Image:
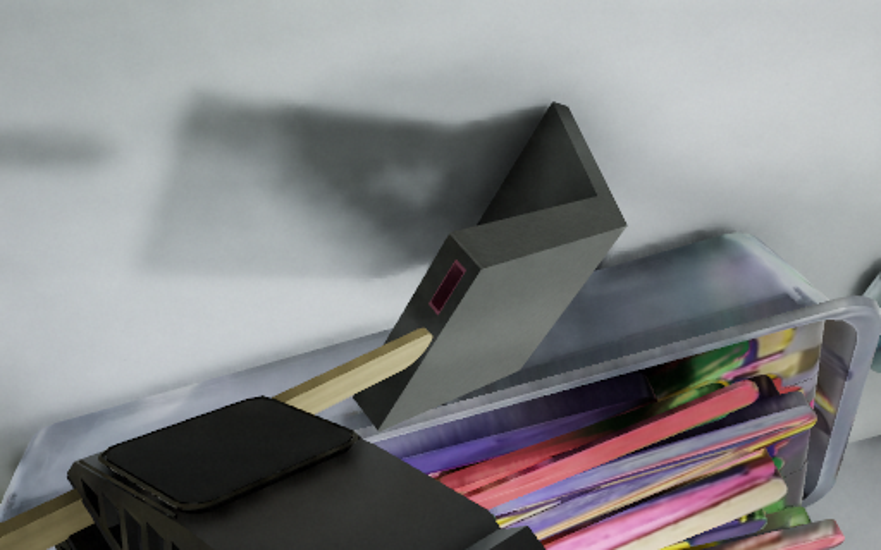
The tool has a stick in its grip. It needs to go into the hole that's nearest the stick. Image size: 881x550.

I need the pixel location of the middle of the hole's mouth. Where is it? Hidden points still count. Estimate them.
(446, 287)

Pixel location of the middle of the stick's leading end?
(425, 342)

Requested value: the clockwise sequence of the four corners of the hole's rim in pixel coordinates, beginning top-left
(454, 262), (463, 272), (439, 311), (430, 302)

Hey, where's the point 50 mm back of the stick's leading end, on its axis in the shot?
(192, 455)

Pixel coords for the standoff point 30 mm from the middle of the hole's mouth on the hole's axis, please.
(320, 326)

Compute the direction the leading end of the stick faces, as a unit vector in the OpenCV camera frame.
[0.62, -0.26, 0.74]

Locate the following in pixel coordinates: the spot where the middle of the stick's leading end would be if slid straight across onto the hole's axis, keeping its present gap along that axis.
(415, 297)

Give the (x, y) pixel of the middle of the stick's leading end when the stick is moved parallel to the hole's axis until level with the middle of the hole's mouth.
(455, 331)

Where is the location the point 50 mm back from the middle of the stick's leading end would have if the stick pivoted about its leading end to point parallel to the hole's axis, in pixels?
(176, 432)

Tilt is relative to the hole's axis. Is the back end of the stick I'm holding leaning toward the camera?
Yes.

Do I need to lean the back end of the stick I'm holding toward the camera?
No.

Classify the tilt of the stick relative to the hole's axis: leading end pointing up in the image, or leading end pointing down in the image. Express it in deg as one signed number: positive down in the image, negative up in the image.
-4.2
